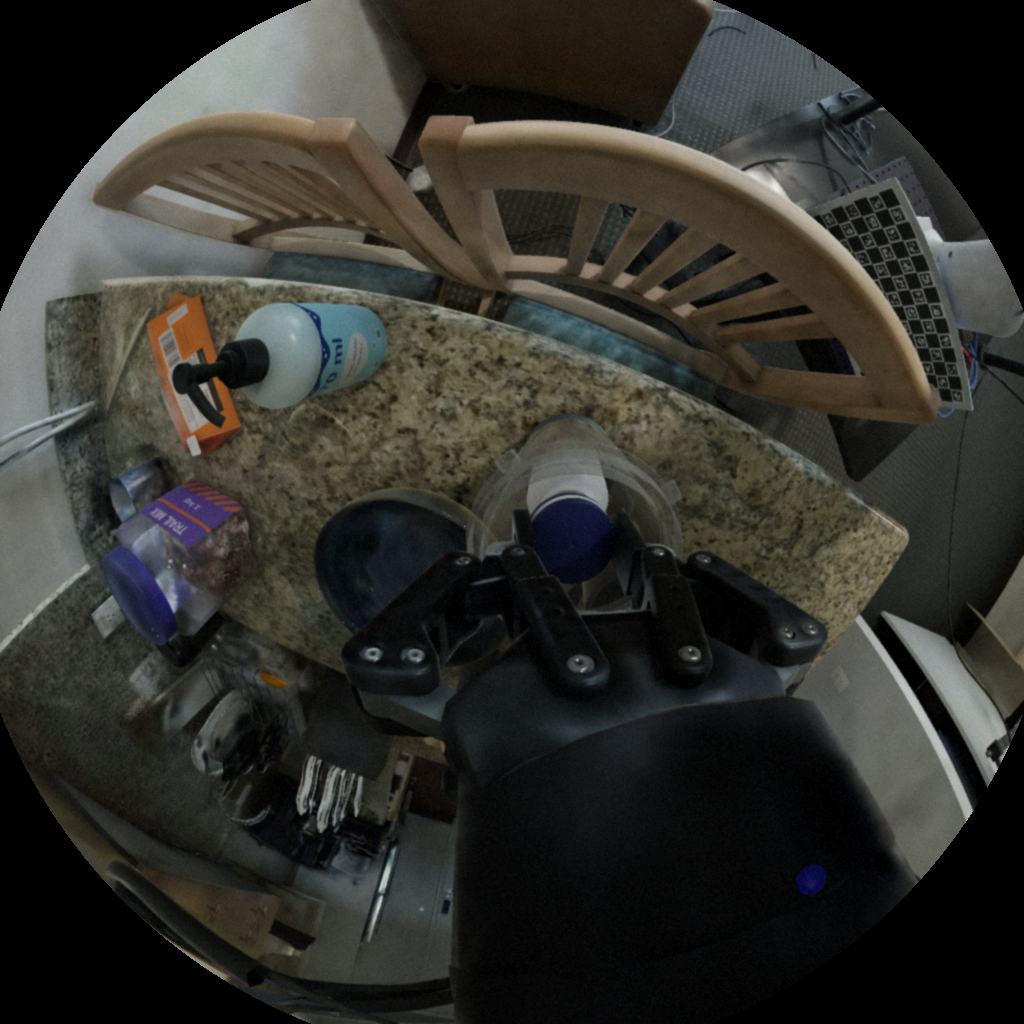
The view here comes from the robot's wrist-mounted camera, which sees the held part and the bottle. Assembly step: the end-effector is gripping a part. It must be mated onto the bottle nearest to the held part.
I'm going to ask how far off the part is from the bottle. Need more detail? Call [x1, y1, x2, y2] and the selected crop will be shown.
[490, 460, 660, 630]
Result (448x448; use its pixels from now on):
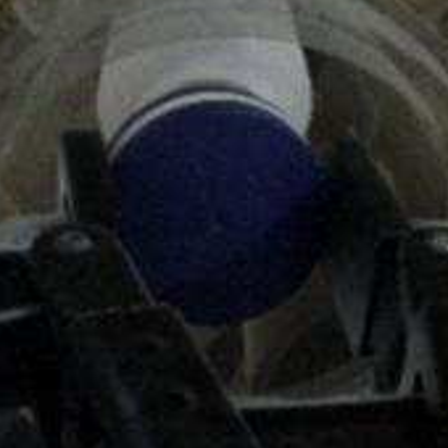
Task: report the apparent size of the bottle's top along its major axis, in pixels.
148 px
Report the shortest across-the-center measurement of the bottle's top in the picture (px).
131 px
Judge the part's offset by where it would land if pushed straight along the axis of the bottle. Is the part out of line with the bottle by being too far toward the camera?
Yes
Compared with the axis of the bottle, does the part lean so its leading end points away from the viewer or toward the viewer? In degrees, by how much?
away, 9°
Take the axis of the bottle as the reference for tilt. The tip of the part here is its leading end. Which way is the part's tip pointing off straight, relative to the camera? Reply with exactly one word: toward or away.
away
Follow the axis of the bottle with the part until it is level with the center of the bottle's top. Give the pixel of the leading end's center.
(203, 108)
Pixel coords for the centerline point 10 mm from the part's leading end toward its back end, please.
(215, 215)
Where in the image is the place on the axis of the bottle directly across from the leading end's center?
(210, 237)
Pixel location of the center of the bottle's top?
(207, 146)
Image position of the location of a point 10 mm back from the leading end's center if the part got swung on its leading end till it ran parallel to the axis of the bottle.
(207, 224)
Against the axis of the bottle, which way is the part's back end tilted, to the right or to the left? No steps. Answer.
right
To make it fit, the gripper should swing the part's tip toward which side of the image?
Right
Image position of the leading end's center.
(206, 195)
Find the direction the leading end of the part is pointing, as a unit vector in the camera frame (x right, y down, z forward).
[-0.01, -0.29, 0.96]
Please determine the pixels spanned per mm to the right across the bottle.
4.7
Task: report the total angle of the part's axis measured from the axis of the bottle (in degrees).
12°
